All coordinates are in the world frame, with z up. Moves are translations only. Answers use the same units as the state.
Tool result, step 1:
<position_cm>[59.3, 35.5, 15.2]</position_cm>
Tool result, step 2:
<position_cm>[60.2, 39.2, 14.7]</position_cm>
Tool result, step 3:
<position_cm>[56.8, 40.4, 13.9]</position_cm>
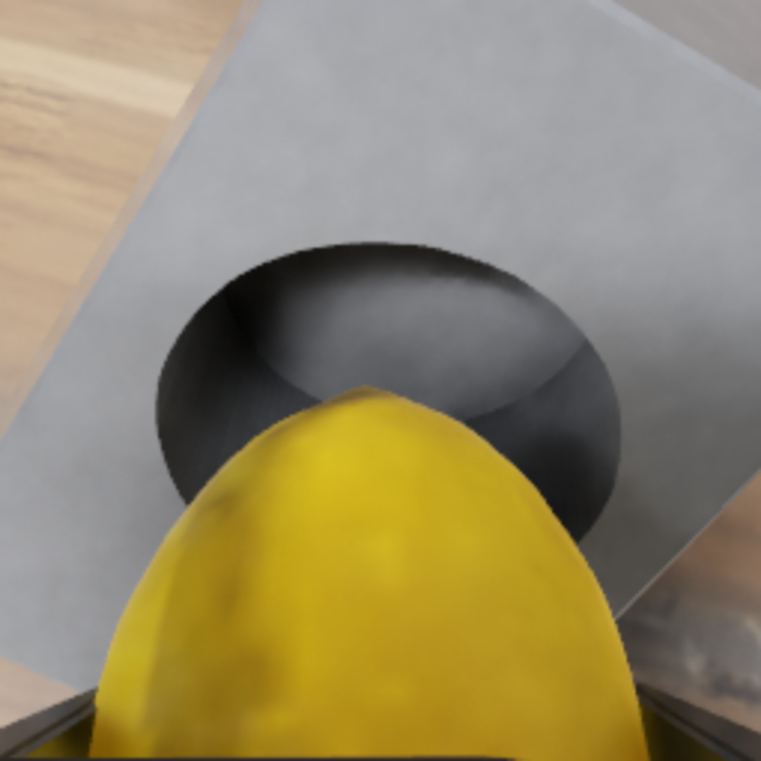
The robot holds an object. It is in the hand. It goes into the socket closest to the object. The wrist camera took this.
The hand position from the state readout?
[56.8, 40.4, 13.9]
